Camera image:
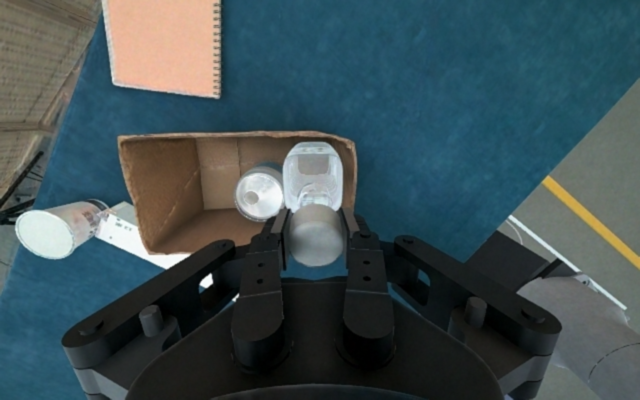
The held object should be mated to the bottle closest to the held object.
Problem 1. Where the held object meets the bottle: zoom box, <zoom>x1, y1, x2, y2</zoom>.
<zoom>250, 160, 360, 270</zoom>
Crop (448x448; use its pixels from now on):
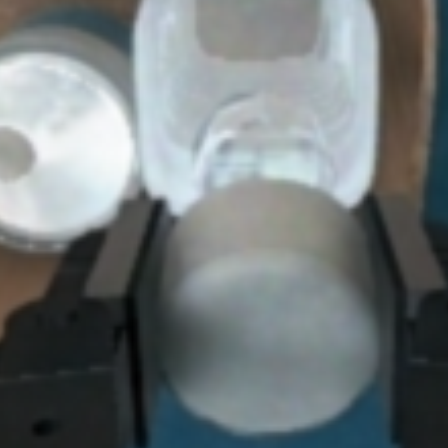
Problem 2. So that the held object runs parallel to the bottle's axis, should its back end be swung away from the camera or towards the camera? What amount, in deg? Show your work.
Leading end at (267, 268)
20 mm back along its center line: (267, 350)
If it were straight, that would be at (268, 329)
The difference has a component of 21.7 px away from the camera
At about 6.6 px/mm, that's 21.7 / 6.6 = 3.3 mm
Its back end leans asin(3.3 / 20) = 9° that way, so its leading end points towards the camera
Answer: 9° towards
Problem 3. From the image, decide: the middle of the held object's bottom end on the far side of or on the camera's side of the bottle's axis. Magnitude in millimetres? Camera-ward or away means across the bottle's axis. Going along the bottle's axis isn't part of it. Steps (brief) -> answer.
Leading end at (267, 268), bottle at (265, 185)
Gap along the axis ≈ 31.9 mm
Pushed straight on, it lands at (266, 197)
Its miss has a component of 12.2 px away from the camera
Scale that way ≈ 5.12 px/mm
Offset = 12.2 / 5.12 = 2.4 mm
Answer: 2.4 mm to the far side
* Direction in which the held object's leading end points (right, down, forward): [-0.01, -0.46, 0.89]
